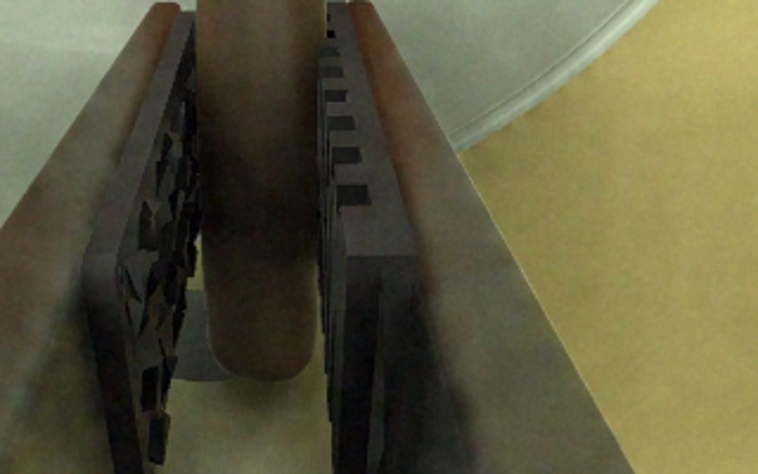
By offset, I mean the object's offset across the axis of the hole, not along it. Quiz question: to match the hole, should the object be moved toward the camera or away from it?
Away from it
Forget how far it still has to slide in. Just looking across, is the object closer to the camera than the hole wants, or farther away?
closer
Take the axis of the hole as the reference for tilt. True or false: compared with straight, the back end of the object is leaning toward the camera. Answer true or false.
true
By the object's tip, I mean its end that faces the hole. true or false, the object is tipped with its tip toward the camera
false
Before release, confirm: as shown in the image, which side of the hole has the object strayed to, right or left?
Right
